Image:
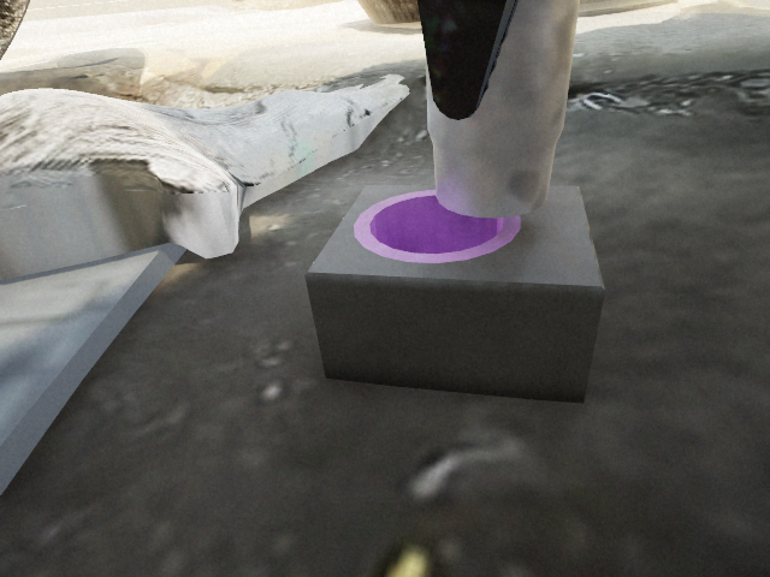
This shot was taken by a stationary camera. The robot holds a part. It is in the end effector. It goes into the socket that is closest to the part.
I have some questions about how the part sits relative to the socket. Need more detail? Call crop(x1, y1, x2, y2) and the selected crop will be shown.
crop(270, 0, 650, 380)
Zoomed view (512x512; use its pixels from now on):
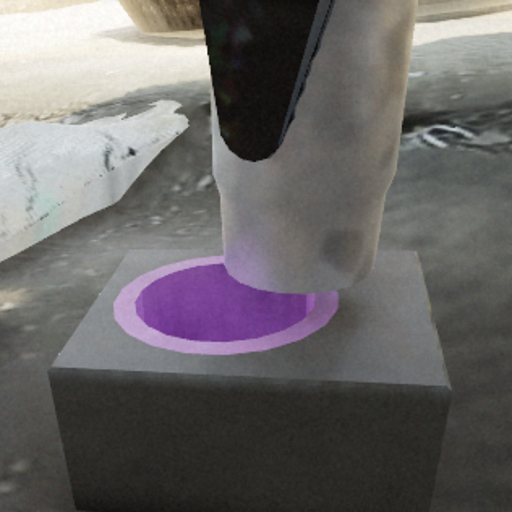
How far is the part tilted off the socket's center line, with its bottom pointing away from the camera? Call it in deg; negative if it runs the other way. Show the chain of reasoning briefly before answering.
If it were straight, the part would be seen about 67° from end-on
It's seen about 67° from end-on
Its tail end leans 67 - 67 = 0°
So: 0
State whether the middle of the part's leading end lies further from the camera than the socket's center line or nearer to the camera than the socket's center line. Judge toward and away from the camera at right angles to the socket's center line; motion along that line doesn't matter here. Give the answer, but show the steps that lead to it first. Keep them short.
Bottom at (297, 261), socket at (223, 298)
Gap along the axis ≈ 6.8 mm
Pushed straight in, it lands at (296, 299)
Its miss has a component of 2.8 px nearer to the camera
Scale that way ≈ 2.55 px/mm
Offset = 2.8 / 2.55 = 1.1 mm
So: nearer
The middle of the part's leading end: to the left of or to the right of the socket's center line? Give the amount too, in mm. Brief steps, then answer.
Bottom at (297, 261), socket at (223, 298)
Gap along the axis ≈ 6.8 mm
Pushed straight in, it lands at (296, 299)
Its miss has a component of 72.8 px to the right
Scale that way ≈ 5.89 px/mm
Offset = 72.8 / 5.89 = 12.4 mm
So: 12.4 mm right
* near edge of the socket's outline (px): (219, 342)
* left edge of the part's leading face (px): (224, 263)
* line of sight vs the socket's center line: 64 degrees
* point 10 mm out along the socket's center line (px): (221, 243)
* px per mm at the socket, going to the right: 5.8
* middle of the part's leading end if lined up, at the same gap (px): (222, 261)
